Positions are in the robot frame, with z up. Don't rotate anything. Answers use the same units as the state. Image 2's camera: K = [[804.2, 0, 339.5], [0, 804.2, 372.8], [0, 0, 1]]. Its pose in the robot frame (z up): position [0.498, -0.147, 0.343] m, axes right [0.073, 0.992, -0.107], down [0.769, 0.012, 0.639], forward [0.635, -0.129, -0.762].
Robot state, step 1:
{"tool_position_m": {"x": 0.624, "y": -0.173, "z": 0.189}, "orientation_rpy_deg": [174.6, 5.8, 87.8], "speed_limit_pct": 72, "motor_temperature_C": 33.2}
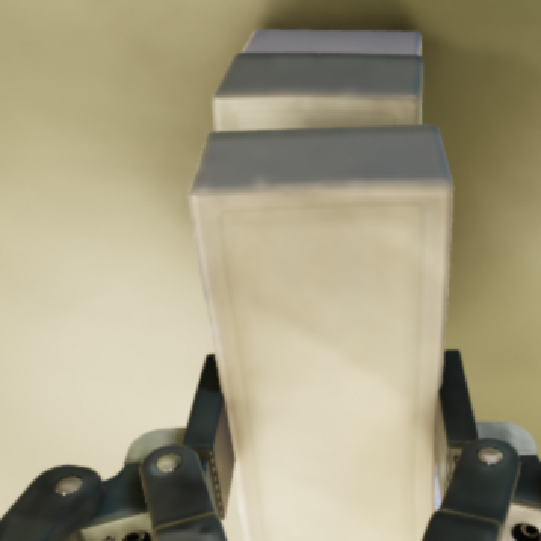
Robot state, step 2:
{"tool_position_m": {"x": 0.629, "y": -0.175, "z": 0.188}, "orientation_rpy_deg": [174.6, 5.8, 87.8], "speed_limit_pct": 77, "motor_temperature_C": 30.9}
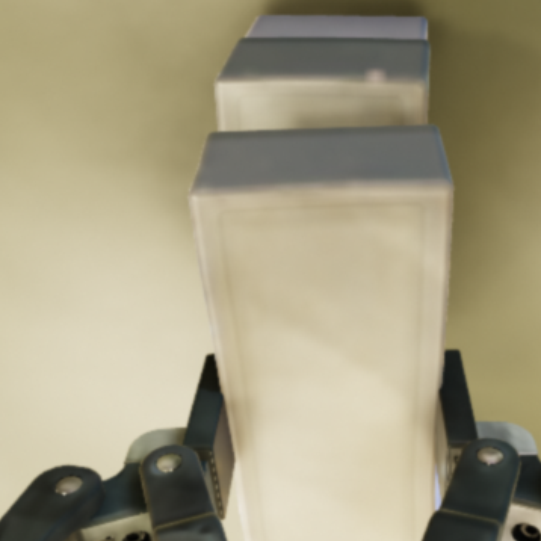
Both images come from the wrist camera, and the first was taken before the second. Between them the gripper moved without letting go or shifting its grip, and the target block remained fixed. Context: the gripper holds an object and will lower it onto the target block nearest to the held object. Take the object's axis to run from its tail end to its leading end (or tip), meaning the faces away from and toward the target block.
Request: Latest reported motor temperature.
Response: 30.9 C
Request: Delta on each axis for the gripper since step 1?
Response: {"x": 0.005, "y": -0.002, "z": -0.001}
